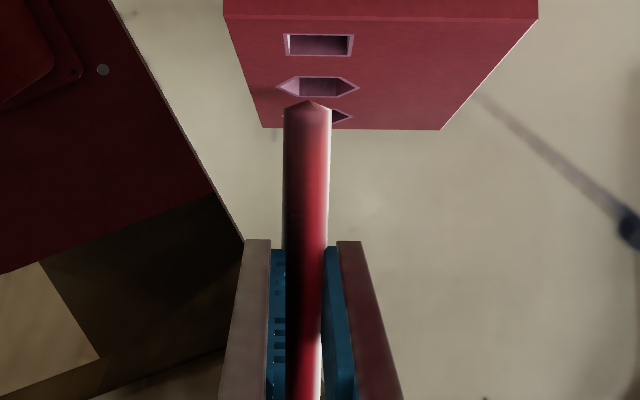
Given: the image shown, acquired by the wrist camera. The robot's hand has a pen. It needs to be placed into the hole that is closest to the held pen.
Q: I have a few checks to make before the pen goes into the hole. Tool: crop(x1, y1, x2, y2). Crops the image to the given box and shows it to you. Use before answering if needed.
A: crop(220, 60, 430, 270)
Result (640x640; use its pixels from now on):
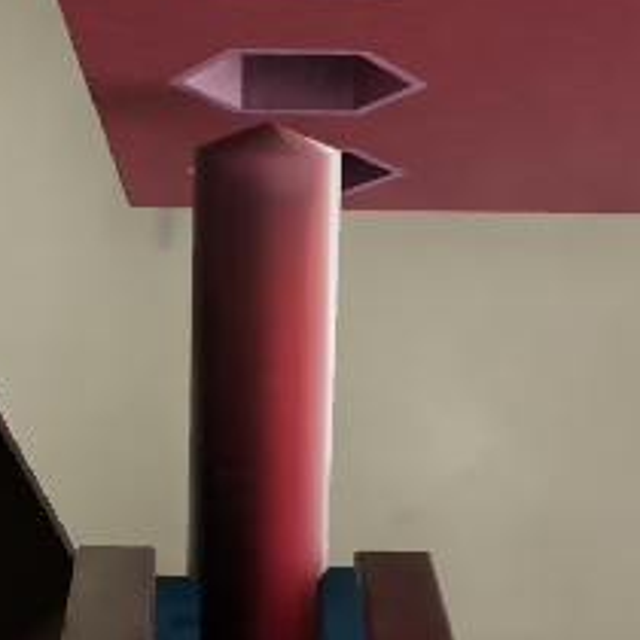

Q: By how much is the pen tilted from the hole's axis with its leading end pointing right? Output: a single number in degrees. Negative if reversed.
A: 1

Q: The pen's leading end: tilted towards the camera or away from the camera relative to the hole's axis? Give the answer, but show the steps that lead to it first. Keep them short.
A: If it were straight, the pen would be seen about 76° from end-on
It's seen about 98° from end-on
Its rear end leans 98 - 76 = 22° away from the camera, so its leading end points towards the camera
Answer: towards

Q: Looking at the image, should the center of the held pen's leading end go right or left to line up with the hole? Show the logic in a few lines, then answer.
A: Leading end at (268, 121), hole at (297, 83)
Gap along the axis ≈ 2.8 mm
Pushed straight in, it lands at (268, 82)
Its miss has a component of 28.9 px left
Scale that way ≈ 14.2 px/mm
Offset = 28.9 / 14.2 = 2.0 mm
Answer: right

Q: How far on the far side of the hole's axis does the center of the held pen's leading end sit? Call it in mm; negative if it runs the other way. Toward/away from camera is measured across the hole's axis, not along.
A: -0.1

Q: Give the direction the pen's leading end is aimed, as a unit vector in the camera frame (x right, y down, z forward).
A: [0.03, -0.96, -0.28]

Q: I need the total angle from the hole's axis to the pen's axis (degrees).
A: 22°
